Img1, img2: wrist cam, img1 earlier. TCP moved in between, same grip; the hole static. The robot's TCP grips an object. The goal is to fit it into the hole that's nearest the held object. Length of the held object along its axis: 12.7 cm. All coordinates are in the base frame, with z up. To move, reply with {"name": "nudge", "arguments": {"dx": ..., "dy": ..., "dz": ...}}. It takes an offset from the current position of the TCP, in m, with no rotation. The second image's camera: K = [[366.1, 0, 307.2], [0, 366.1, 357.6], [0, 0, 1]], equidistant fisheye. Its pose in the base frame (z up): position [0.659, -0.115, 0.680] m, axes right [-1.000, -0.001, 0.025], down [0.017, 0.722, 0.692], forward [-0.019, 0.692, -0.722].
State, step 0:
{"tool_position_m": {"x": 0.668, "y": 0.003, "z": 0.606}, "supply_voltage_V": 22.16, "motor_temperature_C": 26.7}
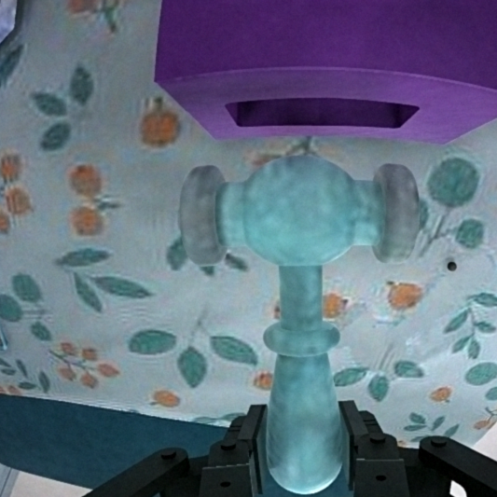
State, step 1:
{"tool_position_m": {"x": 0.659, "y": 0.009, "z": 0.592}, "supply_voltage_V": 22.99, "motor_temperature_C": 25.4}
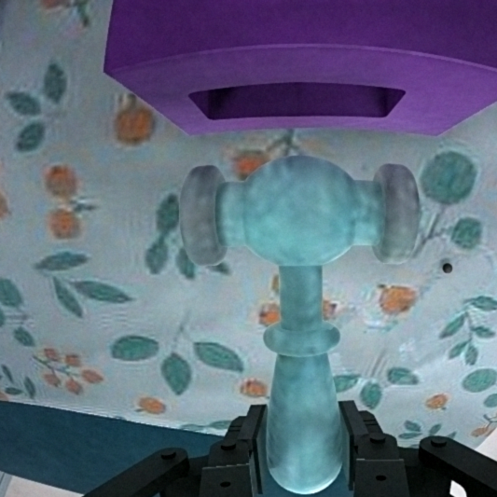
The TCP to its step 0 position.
{"name": "nudge", "arguments": {"dx": 0.009, "dy": -0.006, "dz": 0.014}}
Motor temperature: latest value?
25.4 C
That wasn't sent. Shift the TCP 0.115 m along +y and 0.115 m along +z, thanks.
{"name": "nudge", "arguments": {"dx": 0.000, "dy": 0.115, "dz": 0.115}}
